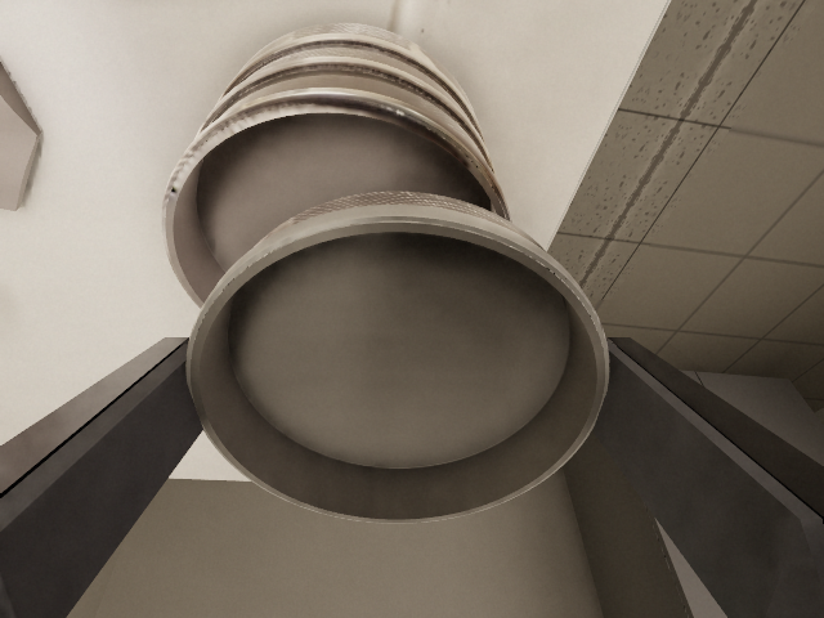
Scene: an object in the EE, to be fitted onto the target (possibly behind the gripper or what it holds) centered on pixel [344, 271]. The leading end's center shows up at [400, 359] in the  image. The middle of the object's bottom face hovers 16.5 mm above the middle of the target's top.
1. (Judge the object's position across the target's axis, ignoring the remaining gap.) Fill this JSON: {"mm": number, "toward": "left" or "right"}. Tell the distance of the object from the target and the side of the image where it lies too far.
{"mm": 12, "toward": "right"}
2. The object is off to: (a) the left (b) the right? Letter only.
b
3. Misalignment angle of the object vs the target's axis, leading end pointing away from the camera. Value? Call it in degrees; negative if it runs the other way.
+12
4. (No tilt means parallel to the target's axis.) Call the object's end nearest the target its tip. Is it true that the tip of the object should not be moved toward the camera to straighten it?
No
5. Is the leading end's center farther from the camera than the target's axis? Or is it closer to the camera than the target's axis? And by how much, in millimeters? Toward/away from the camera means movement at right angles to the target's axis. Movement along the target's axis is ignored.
7 mm farther
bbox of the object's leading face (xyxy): [219, 189, 576, 469]
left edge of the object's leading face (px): [221, 350]
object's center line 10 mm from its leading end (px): [401, 397]
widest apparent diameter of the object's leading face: 357 px
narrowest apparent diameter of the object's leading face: 279 px
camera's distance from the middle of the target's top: 9.1 cm
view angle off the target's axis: 42 degrees
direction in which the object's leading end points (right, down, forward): [-0.03, -0.56, 0.83]
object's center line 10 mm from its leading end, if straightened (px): [401, 405]
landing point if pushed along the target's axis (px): [399, 298]
